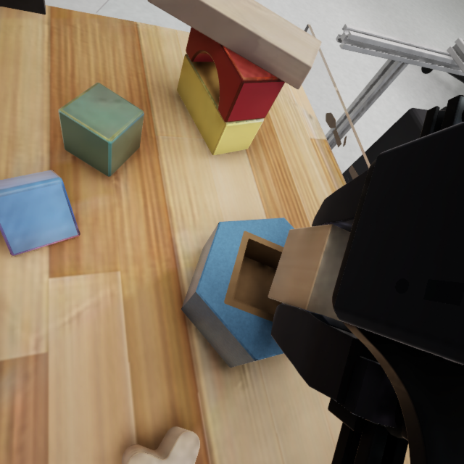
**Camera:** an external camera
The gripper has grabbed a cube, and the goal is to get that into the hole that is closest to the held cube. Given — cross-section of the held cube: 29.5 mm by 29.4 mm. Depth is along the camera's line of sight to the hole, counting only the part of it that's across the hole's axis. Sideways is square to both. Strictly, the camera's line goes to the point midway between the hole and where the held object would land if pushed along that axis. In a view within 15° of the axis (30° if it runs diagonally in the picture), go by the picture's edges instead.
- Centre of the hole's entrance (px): (272, 279)
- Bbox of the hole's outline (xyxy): [232, 238, 306, 323]
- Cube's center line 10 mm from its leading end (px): (321, 276)
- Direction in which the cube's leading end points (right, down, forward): [-0.30, 0.05, 0.95]
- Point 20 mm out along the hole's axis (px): (293, 263)
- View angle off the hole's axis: 32.9 deg
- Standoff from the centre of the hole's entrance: 16.8 mm
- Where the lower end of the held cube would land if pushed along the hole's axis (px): (288, 286)

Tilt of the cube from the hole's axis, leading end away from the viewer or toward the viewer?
Away

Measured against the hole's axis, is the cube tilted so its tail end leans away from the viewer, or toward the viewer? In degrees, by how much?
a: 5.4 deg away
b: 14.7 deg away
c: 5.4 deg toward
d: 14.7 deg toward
d

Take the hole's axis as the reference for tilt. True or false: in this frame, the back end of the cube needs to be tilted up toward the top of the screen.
True

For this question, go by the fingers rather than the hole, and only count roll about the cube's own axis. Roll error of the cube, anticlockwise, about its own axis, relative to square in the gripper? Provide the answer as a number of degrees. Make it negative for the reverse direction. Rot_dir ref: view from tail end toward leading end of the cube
+0.2

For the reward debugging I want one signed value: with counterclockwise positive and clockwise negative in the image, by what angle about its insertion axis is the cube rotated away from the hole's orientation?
3.0°

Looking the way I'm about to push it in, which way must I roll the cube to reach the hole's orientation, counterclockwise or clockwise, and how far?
Clockwise, 3.0°.

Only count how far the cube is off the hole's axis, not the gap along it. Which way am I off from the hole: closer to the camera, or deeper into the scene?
Deeper into the scene.

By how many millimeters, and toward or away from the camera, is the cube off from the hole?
5.4 mm away from the camera.
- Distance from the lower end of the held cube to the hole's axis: 8.8 mm
